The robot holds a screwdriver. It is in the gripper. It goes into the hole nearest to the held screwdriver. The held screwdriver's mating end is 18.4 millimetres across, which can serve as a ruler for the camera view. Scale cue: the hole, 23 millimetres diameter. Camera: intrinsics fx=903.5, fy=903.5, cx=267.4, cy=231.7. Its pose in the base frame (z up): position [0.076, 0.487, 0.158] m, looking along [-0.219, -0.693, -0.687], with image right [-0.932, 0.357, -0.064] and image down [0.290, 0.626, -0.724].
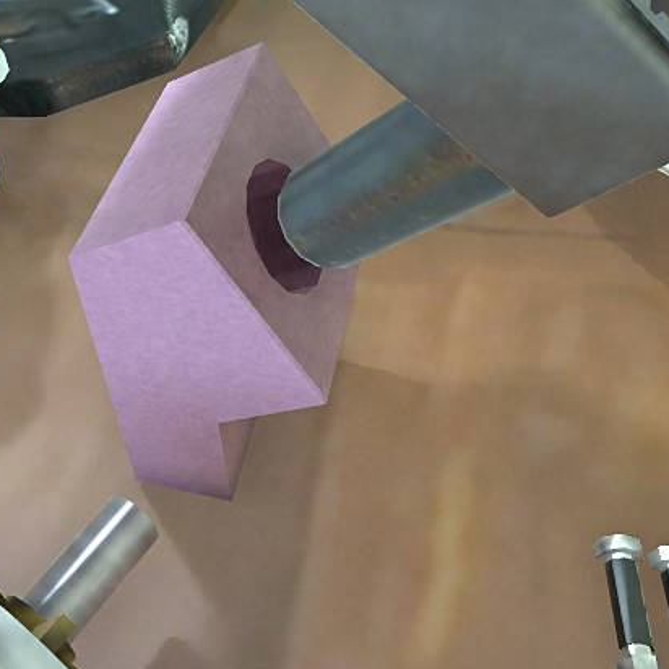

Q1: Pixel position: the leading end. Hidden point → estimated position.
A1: [310, 223]

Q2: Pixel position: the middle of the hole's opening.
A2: [287, 226]

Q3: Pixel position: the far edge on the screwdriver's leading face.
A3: [340, 212]

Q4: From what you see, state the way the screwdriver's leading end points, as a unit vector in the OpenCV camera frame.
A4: [-0.62, 0.35, 0.70]

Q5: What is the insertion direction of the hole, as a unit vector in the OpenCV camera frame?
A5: [-0.82, 0.25, 0.51]

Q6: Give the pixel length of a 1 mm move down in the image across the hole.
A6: 6.2

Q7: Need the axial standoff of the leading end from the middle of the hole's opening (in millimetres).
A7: 1.9 mm

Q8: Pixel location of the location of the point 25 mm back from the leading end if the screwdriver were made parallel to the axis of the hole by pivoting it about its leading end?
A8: [450, 181]

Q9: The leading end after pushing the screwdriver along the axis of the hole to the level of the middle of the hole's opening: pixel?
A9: [300, 226]

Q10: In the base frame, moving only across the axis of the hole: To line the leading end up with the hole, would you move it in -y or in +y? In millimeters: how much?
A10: +y, 1.7 mm

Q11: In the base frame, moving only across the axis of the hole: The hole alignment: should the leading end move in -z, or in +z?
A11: +z

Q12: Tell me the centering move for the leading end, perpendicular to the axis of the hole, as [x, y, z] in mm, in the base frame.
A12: [2.9, 1.7, 2.7]

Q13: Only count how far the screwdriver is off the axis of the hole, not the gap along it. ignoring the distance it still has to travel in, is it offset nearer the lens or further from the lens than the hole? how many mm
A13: further from the lens, 4.3 mm

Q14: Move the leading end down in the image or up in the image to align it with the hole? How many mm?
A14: Up, 0.7 mm

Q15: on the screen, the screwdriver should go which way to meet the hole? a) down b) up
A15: b

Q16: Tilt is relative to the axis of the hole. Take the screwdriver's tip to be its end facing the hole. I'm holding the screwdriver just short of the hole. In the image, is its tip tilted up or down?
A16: Down

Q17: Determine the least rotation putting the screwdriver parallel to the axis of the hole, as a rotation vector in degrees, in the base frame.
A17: [-6, -15, 6]

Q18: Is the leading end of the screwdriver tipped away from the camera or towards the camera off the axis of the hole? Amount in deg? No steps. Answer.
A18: Away, 15 degrees
